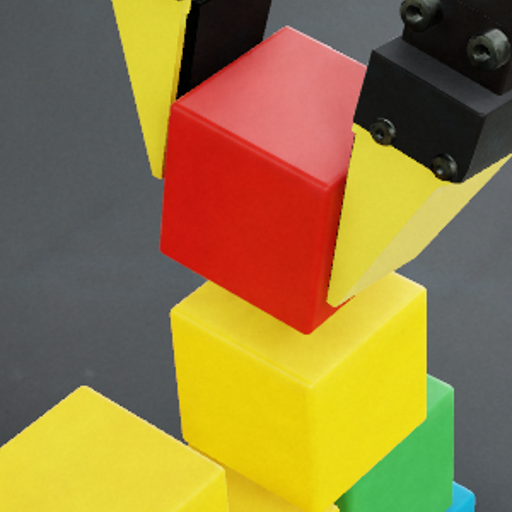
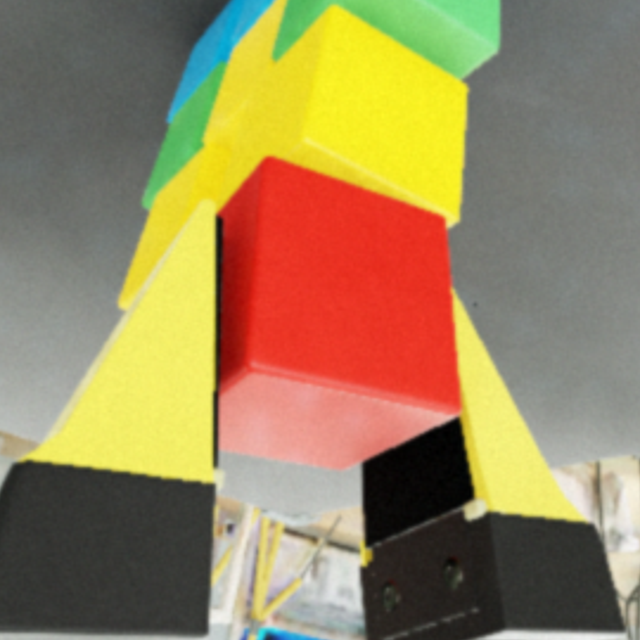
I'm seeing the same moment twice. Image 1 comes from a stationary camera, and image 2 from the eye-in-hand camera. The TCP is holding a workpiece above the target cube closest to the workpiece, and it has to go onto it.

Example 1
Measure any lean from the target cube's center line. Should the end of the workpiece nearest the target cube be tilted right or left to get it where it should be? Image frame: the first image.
right

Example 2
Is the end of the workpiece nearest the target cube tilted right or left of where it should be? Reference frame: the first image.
left

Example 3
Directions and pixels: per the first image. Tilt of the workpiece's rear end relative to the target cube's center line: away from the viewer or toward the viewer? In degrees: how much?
Toward, 1 degree

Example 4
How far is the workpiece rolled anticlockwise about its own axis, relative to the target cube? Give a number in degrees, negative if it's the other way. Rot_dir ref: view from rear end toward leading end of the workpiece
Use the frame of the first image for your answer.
+4

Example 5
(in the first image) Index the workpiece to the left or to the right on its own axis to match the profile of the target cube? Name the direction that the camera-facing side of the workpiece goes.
Left

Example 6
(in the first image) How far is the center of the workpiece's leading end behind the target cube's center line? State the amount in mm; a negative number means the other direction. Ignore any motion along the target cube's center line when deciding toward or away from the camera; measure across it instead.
+5.4

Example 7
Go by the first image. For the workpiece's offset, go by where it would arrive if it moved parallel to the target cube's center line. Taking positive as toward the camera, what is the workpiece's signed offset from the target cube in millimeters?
-5.4 mm

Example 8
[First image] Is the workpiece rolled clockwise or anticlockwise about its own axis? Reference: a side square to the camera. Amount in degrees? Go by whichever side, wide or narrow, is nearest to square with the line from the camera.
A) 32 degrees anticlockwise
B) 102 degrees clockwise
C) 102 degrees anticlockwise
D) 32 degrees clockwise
D

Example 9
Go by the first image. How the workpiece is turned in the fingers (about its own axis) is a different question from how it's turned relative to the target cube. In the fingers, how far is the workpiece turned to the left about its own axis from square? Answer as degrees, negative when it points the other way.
-2

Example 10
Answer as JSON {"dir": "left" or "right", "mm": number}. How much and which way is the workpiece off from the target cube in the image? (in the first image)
{"dir": "left", "mm": 1.3}

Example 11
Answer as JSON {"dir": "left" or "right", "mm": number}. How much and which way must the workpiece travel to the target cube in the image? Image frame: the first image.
{"dir": "right", "mm": 1.3}
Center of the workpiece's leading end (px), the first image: x=287, y=250
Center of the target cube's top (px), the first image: x=298, y=297
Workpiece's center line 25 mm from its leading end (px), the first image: x=302, y=126
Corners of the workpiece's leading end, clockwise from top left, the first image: x=156, y=253, x=269, y=168, x=416, y=247, x=307, y=340
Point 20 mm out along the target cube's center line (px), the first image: x=293, y=200
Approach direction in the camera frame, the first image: [0.02, 0.76, 0.64]
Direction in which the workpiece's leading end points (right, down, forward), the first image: [-0.11, 0.76, 0.64]
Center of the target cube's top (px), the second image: x=331, y=220
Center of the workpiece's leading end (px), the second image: x=311, y=231
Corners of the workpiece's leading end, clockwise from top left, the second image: x=266, y=149, x=448, y=213, x=346, y=293, x=183, y=248
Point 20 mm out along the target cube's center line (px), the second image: x=310, y=335
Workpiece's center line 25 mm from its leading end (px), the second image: x=304, y=392
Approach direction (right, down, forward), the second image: [0.14, -0.78, 0.61]
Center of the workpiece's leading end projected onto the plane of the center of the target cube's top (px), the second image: x=317, y=202
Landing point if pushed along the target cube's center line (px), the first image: x=289, y=276

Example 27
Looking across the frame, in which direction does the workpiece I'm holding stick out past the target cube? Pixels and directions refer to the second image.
To the left.

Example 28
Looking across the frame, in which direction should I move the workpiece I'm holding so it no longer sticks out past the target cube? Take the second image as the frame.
To the right.
